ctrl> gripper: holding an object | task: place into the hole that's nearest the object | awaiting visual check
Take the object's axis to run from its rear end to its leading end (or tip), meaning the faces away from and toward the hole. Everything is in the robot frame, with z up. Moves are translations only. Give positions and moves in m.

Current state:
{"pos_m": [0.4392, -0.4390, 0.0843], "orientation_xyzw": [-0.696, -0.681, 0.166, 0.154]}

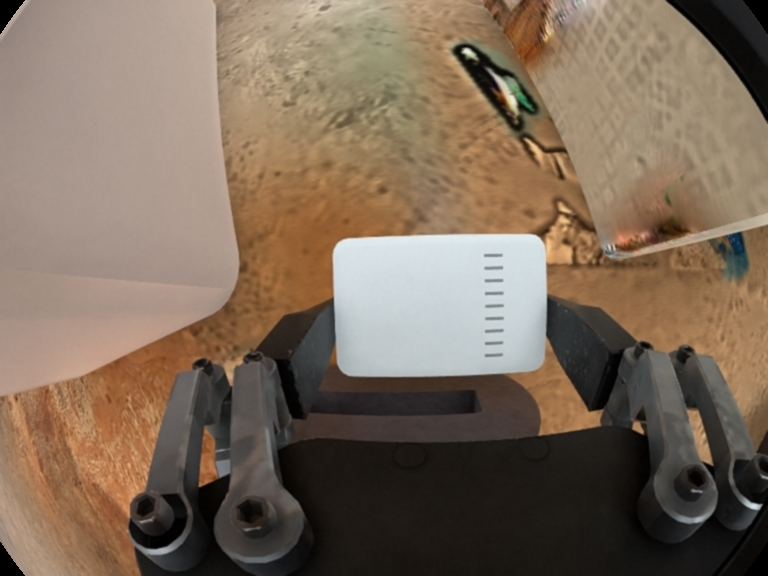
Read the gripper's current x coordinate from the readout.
0.4392
